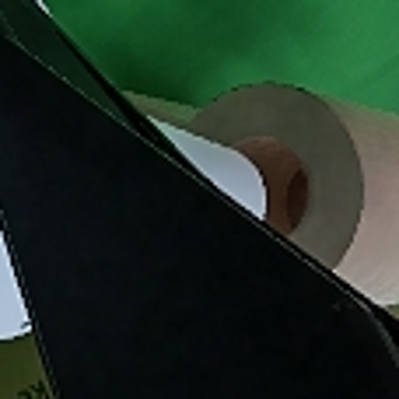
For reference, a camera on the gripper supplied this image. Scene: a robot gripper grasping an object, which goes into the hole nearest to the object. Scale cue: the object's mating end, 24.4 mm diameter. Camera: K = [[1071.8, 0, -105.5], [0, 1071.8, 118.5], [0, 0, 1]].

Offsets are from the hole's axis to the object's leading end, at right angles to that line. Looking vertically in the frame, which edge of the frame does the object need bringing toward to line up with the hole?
The top edge
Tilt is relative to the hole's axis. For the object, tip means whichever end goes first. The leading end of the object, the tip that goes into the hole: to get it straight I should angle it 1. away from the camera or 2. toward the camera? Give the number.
2
